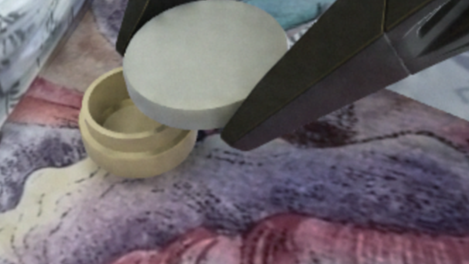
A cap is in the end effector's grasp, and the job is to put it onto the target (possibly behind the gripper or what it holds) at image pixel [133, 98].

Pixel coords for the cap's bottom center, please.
(200, 71)

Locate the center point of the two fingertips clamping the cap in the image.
(178, 100)

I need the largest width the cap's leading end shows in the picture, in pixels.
161 px

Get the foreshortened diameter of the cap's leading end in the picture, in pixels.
110 px

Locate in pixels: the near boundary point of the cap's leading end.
(209, 131)

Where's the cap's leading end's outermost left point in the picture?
(127, 82)

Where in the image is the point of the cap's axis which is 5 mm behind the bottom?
(199, 58)

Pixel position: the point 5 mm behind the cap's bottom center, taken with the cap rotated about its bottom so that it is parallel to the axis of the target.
(201, 57)

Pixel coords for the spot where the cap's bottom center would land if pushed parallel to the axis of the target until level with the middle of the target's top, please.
(199, 111)

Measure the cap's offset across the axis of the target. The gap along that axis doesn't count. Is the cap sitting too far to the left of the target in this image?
No

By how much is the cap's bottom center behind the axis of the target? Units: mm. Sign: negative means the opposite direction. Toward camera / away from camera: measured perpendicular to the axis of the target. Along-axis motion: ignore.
-7.8

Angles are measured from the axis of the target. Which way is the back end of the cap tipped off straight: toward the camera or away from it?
The back end is tipped toward the camera.

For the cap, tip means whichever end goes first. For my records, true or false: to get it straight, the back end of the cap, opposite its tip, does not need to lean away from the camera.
False
